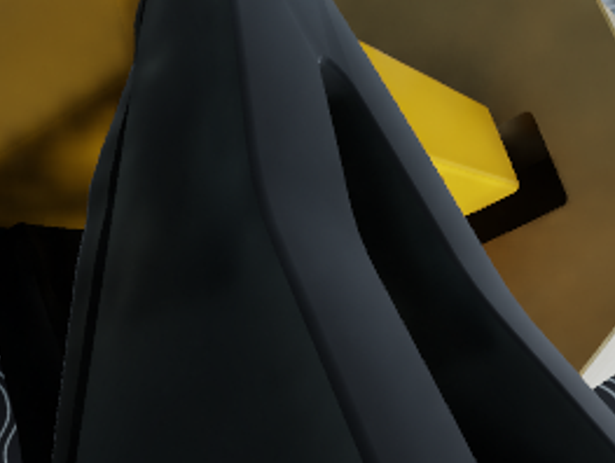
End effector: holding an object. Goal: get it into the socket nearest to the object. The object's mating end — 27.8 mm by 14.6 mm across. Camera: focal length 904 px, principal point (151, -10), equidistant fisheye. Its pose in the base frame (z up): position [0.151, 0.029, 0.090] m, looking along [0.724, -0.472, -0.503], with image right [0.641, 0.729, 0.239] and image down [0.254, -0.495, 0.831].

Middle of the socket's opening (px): (468, 196)
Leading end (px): (427, 185)
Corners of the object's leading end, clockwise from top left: (340, 179), (487, 103), (523, 189), (368, 262)
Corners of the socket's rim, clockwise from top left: (374, 188), (530, 108), (569, 202), (405, 278)
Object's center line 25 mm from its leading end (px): (357, 168)
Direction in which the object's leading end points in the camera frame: [0.63, 0.27, 0.73]
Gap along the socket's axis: 1.5 mm
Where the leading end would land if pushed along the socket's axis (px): (431, 185)
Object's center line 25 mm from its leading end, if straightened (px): (354, 171)
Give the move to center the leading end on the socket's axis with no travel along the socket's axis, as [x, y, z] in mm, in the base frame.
[0.0, 5.0, 4.1]
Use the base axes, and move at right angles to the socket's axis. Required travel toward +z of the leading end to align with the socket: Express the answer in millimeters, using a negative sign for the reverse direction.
4.1
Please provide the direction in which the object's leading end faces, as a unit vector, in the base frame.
[1.00, -0.02, 0.01]
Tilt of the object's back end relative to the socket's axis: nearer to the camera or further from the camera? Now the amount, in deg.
0.6° nearer
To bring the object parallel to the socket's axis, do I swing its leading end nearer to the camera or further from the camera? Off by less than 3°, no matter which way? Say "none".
none
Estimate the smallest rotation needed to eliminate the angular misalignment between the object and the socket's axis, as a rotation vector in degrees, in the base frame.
[0, 1, 1]
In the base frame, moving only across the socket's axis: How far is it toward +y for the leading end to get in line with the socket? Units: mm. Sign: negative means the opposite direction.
5.0
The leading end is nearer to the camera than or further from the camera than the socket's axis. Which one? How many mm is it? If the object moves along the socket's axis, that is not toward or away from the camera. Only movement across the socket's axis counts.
6.5 mm further
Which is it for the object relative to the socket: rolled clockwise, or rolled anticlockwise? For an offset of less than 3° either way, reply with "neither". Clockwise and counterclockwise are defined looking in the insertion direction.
neither
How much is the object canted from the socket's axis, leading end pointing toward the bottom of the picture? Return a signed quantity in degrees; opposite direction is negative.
1.1
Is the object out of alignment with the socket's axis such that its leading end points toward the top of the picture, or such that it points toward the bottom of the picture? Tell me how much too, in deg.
1.1° down
